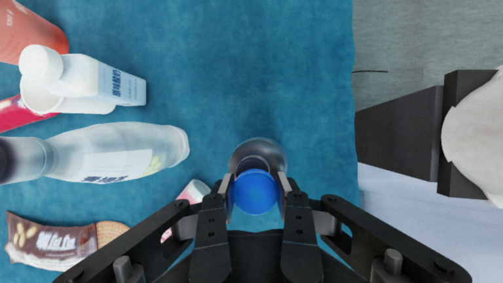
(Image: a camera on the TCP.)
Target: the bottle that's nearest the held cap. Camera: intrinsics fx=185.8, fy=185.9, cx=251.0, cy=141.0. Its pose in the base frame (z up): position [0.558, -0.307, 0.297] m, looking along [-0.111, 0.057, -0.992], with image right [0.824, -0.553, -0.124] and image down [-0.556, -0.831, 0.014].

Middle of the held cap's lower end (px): (254, 188)
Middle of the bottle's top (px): (251, 174)
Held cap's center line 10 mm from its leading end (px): (255, 192)
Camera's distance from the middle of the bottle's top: 15.6 cm
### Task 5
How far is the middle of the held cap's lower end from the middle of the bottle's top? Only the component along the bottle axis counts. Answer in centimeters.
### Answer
Unclear when looking along the axis: probably 0 to 1 cm. A look from the side would settle it.
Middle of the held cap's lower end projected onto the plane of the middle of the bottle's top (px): (255, 187)
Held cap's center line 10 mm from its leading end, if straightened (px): (253, 191)
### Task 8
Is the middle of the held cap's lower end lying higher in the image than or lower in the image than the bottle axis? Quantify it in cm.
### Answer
1.1 cm lower
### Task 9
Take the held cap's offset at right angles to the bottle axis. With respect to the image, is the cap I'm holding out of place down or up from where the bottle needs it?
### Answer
down
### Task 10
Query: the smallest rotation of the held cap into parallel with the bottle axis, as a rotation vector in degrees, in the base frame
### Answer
[-4, -6, 0]
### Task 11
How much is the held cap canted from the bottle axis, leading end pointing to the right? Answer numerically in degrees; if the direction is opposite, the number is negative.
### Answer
-7
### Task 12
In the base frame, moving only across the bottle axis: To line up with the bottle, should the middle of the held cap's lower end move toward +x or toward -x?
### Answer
+x
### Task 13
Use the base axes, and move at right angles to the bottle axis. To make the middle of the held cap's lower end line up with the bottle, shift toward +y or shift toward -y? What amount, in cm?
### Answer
1.1 cm +y
